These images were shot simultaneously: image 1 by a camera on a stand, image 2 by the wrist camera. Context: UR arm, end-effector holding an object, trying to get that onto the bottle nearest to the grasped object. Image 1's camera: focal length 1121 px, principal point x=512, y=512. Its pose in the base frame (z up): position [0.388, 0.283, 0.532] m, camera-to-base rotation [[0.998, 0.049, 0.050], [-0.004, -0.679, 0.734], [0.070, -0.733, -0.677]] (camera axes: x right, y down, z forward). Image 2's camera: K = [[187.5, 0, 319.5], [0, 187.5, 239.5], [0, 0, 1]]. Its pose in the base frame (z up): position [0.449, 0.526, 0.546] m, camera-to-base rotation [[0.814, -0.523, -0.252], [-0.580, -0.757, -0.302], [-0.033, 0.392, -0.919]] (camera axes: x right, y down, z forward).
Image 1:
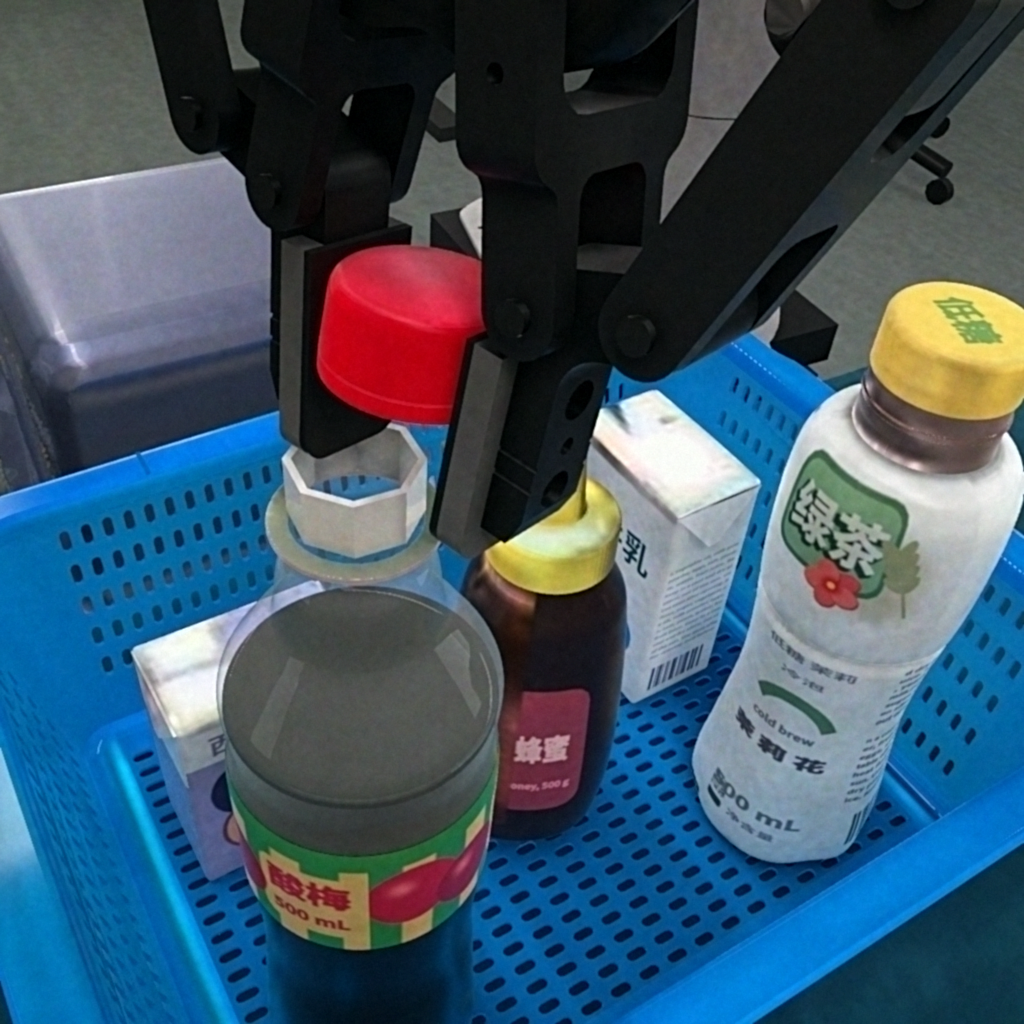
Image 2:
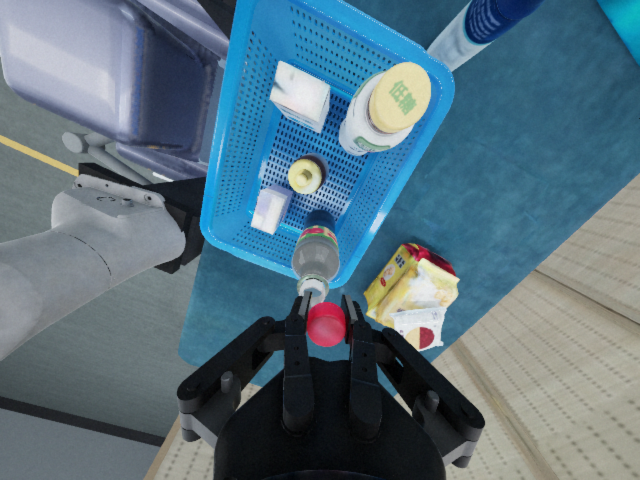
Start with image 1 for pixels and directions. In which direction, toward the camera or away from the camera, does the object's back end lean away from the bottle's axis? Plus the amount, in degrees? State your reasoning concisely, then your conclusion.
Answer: If it were straight, the object would be seen about 54° from end-on
It's seen about 62° from end-on
Its back end leans 62 - 54 = 8° away from the camera, so its leading end points toward the camera
Answer: Away, 8°
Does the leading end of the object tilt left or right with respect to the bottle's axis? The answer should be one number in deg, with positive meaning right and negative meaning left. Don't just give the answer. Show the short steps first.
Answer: Leading end at x=415, y=374
10 mm back along its center line: x=423, y=316
If it were straight, that would be at x=416, y=320
The difference has a component of 7.3 px right
At about 6.63 px/mm, that's 7.3 / 6.63 = 1.1 mm
Its back end leans asin(1.1 / 10) = 6° that way, so its leading end points left
Answer: -6
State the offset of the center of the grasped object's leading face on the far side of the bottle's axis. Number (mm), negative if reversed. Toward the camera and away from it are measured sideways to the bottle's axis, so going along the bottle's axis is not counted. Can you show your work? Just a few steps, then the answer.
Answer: Image 1: leading end at x=415, y=374, bottle at x=355, y=458
Image 2: leading end at x=326, y=318, bottle at x=312, y=297
Let g be the gap along the axis, d the offset away from image 1's camera, and s the offset to the right in image 1
s ≈ 10.2 mm
In image 1 it looks 13.0 mm out along the axis: 0.76 g + 0.64 d - 0.02 s = 13.0
In image 2 it looks 15.4 mm out along the axis: 0.65 g - 0.53 d - 0.55 s = 15.4
Solving: g = 25.0 mm, d = -9.0 mm
Answer: -9.0
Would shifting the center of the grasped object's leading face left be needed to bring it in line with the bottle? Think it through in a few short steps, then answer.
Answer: Leading end at x=415, y=374, bottle at x=355, y=458
Gap along the axis ≈ 25.0 mm
Pushed straight on, it lands at x=414, y=492
Its miss has a component of 58.6 px right
Scale that way ≈ 5.78 px/mm
Offset = 58.6 / 5.78 = 10.1 mm
Answer: Yes
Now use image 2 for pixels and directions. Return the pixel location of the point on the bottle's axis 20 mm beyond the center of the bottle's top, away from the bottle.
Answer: x=310, y=312
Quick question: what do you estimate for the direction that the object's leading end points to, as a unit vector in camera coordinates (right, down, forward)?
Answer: [0.03, -0.24, 0.97]
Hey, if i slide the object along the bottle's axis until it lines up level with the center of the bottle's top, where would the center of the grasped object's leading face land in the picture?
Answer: x=326, y=297
